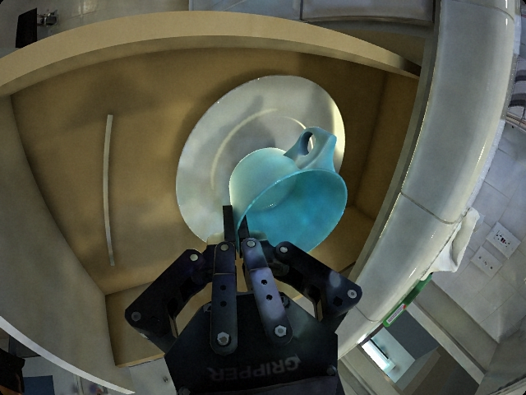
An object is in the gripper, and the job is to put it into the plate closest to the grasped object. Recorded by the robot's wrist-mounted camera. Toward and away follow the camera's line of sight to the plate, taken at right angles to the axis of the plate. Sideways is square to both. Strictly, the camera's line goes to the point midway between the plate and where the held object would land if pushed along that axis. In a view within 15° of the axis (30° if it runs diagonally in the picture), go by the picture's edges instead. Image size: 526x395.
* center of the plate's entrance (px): (275, 180)
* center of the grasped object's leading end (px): (262, 179)
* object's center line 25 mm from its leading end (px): (273, 194)
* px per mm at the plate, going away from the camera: 0.7
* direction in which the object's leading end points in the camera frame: [-0.40, -0.58, 0.71]
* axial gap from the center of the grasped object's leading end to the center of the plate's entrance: 14 mm
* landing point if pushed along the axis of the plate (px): (255, 172)
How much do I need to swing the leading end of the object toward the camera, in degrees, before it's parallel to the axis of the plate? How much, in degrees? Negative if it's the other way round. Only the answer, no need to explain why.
2
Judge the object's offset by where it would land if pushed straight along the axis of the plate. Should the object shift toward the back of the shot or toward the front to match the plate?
Toward the back
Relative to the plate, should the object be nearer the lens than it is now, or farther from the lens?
Farther
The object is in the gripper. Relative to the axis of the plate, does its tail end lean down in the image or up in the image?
down
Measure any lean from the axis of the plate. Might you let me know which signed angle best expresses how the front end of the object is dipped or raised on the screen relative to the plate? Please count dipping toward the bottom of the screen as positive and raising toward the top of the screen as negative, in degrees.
-6°
